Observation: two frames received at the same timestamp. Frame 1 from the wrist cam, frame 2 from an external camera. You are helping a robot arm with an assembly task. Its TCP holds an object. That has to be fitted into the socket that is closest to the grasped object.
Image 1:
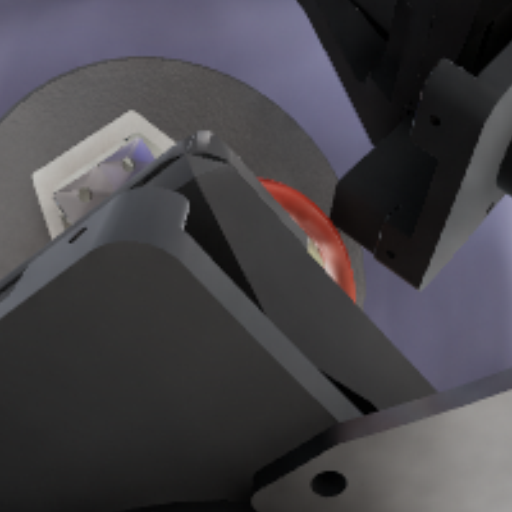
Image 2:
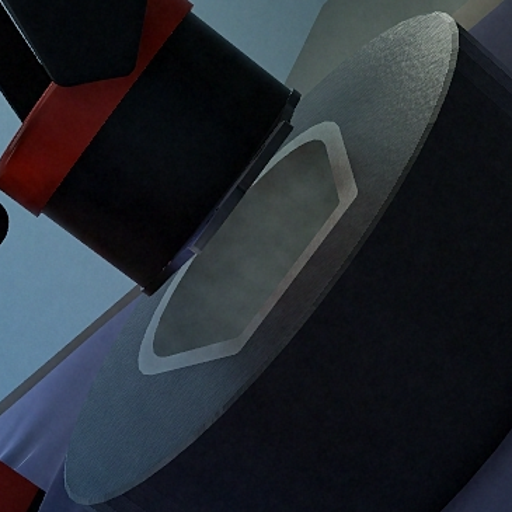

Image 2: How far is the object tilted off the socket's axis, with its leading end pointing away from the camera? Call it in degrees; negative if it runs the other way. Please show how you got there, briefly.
If it were straight, the object would be seen about 78° from end-on
It's seen about 86° from end-on
Its tail end leans 86 - 78 = 8° away from the camera, so its leading end points toward the camera
So: -8
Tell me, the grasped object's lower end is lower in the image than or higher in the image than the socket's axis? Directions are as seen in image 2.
Higher
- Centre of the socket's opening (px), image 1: [173, 264]
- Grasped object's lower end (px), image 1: [166, 273]
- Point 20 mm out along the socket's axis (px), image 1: [200, 253]
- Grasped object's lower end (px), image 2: [227, 194]
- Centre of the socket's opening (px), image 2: [245, 251]
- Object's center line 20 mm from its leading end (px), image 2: [145, 131]
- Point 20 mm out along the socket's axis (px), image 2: [166, 189]
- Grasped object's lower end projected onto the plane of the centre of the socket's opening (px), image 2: [265, 225]
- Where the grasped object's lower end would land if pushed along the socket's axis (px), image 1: [154, 278]
